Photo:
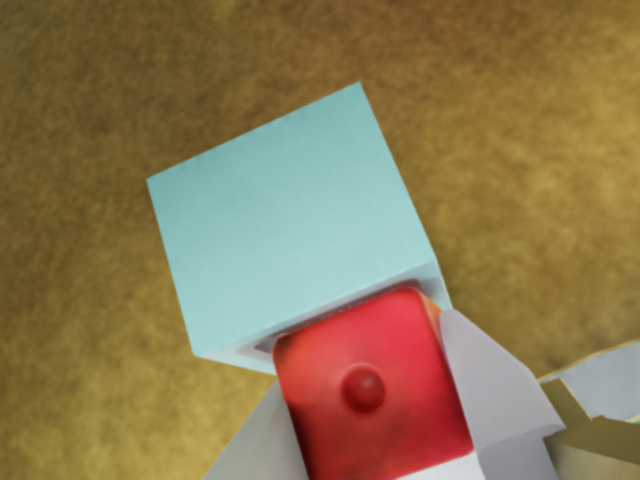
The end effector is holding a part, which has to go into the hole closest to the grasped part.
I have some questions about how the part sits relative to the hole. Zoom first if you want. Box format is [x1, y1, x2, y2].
[130, 110, 500, 480]
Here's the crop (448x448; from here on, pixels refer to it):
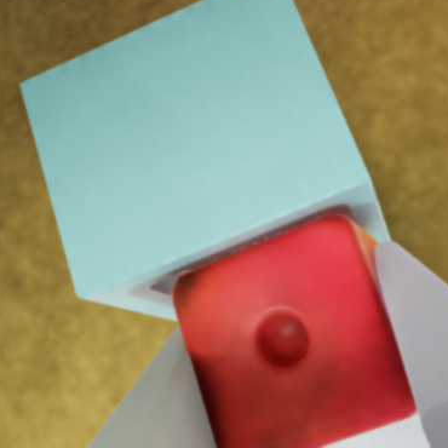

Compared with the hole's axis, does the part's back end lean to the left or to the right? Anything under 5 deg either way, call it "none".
none

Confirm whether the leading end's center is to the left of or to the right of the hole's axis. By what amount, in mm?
right, 4 mm

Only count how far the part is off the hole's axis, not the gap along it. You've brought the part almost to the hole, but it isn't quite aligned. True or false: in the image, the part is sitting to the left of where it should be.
False

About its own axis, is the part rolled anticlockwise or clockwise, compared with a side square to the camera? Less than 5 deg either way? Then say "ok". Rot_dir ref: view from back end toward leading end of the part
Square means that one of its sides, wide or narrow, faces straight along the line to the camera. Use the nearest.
anticlockwise

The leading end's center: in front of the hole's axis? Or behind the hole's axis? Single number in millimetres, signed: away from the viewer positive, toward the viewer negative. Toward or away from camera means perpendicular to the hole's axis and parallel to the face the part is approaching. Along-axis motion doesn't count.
-5

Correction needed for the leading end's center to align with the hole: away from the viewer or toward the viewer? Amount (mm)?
away, 5 mm

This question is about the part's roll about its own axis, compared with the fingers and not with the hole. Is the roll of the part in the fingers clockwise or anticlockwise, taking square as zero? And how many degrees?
anticlockwise, 5 deg

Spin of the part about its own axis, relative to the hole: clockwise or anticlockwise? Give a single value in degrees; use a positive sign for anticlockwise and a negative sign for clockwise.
+6

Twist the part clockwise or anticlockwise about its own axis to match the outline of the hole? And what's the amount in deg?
clockwise, 6 deg
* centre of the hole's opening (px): (257, 264)
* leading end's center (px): (277, 254)
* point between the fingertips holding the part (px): (302, 322)
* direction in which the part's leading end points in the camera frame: [-0.30, -0.89, 0.35]
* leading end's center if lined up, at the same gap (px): (258, 267)
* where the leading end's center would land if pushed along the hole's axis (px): (276, 252)
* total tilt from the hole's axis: 1 deg
